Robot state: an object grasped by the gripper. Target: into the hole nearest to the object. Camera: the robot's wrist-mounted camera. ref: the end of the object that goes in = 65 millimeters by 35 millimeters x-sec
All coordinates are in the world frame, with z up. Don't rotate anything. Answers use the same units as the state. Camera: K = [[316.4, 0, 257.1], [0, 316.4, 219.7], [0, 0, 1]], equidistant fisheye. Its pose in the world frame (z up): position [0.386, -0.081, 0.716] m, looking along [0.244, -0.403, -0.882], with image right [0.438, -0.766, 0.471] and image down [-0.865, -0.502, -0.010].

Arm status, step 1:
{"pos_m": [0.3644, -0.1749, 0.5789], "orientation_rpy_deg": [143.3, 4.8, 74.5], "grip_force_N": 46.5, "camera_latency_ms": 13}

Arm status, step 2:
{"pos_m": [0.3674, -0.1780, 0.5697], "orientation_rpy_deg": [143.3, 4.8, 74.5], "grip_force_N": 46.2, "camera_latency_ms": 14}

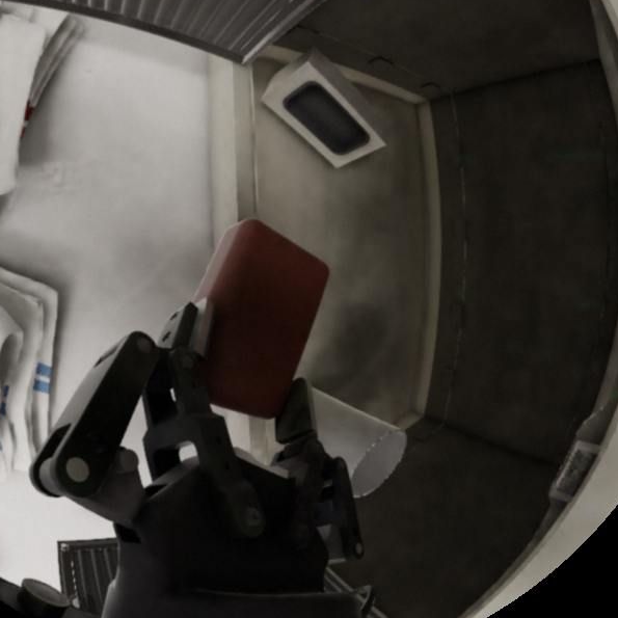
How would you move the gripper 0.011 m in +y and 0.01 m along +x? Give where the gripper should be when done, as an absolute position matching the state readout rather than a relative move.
[0.3774, -0.1670, 0.5697]
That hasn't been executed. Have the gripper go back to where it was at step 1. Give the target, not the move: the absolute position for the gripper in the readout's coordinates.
[0.3644, -0.1749, 0.5789]
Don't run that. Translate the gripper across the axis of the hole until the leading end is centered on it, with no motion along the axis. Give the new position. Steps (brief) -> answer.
Now at [0.3674, -0.1780, 0.5697]
Move by [0.0020, -0.0006, 0.0072]
x: 0.3674 + 0.0020 = 0.3694
y: -0.1780 - 0.0006 = -0.1786
z: 0.5697 + 0.0072 = 0.5769
So: [0.3694, -0.1786, 0.5769]
